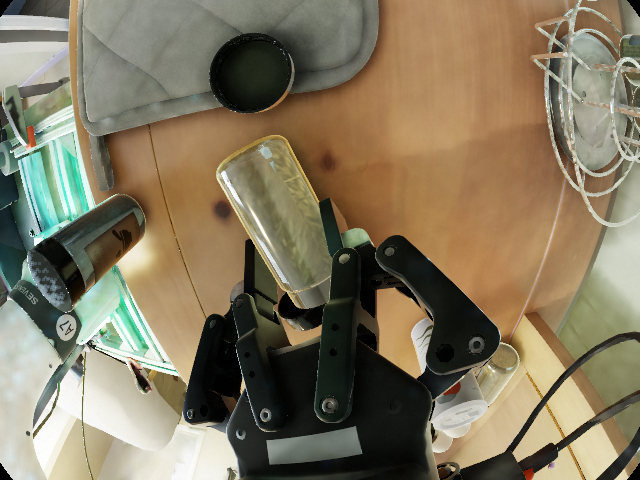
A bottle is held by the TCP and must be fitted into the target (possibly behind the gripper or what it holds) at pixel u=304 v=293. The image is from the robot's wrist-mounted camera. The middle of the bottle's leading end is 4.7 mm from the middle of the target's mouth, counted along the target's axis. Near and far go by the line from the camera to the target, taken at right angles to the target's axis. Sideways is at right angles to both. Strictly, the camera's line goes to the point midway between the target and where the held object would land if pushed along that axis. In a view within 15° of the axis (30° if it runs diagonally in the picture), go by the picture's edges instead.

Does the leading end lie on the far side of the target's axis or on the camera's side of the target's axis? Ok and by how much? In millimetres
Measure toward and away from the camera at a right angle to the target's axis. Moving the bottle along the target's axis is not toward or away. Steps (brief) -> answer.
Leading end at (322, 287), target at (304, 293)
Gap along the axis ≈ 4.7 mm
Pushed straight in, it lands at (326, 292)
Its miss has a component of 13.7 px towards the camera
Scale that way ≈ 0.8 px/mm
Offset = 13.7 / 0.8 = 17.1 mm
=> 17.1 mm to the camera's side

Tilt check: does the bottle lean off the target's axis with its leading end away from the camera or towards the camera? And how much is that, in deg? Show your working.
If it were straight, the bottle would be seen about 59° from end-on
It's seen about 65° from end-on
Its rear end leans 65 - 59 = 6° away from the camera, so its leading end points towards the camera
=> 6° towards

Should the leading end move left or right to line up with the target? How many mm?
11.7 mm left

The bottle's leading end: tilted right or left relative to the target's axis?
Left
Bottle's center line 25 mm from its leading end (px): (303, 252)
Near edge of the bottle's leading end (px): (334, 298)
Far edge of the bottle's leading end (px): (313, 278)
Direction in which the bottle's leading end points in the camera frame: [0.45, 0.85, 0.27]
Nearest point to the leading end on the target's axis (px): (299, 288)
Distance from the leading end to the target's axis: 20.7 mm
